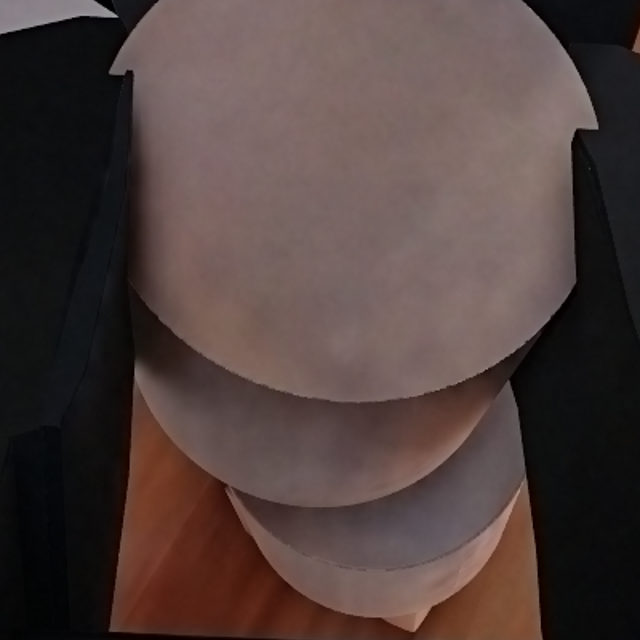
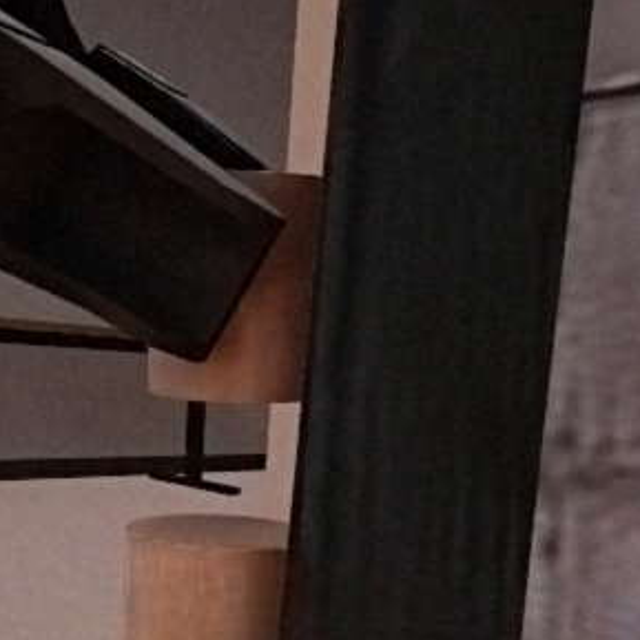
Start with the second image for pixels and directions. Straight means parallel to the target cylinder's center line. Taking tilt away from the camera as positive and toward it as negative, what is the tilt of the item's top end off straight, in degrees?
-5°

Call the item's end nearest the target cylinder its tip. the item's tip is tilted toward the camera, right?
no

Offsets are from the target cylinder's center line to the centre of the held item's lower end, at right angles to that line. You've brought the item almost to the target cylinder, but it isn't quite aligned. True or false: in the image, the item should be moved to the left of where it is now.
True

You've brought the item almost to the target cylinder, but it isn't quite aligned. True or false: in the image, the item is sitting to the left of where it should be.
False

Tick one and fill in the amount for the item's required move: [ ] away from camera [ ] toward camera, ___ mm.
Toward camera, 3.6 mm

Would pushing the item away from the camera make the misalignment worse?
Yes

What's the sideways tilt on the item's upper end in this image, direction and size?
Left, 3°

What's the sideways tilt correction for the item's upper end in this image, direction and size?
Right, 3°
